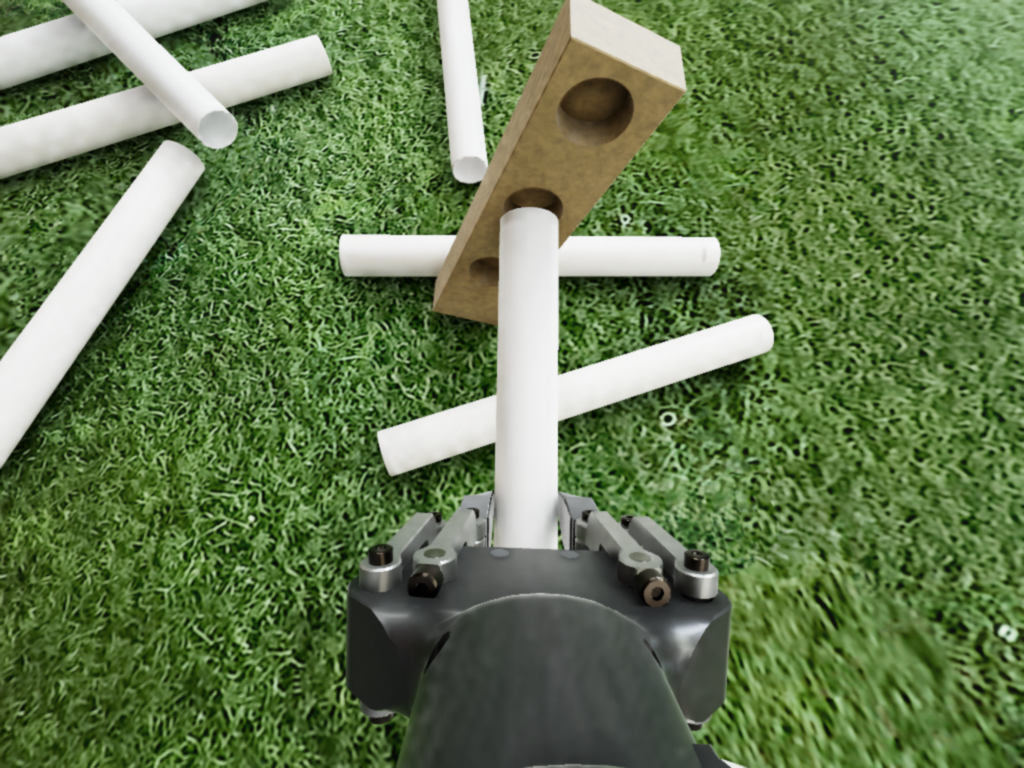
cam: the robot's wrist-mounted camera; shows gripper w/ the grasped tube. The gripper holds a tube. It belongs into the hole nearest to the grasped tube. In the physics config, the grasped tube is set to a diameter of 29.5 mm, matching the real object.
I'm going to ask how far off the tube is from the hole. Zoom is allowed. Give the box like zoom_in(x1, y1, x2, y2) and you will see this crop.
zoom_in(400, 150, 690, 440)
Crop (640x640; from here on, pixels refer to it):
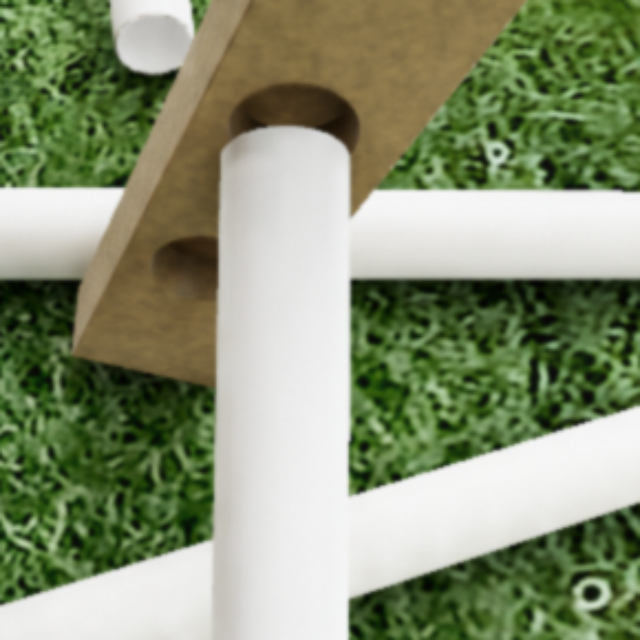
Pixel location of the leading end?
(285, 158)
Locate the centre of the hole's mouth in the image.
(293, 132)
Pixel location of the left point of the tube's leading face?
(220, 158)
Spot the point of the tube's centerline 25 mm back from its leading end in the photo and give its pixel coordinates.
(283, 261)
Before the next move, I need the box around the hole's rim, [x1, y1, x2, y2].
[227, 82, 360, 177]
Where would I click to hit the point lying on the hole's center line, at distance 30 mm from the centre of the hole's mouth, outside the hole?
(291, 241)
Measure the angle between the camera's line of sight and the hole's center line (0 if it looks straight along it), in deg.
48
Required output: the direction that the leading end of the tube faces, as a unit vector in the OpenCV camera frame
[0.02, -0.99, 0.14]
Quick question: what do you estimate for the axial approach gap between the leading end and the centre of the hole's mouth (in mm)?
4.3
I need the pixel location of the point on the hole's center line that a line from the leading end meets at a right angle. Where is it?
(293, 147)
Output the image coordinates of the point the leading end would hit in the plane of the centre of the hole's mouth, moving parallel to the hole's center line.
(285, 143)
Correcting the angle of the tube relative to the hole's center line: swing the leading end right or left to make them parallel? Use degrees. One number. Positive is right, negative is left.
1
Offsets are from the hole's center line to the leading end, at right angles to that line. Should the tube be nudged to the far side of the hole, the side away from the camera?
No
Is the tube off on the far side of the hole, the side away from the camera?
Yes
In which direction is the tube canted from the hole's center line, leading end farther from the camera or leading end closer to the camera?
Closer
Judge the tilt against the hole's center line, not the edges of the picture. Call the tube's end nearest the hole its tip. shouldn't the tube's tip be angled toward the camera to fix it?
no
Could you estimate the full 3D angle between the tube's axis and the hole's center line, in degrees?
14
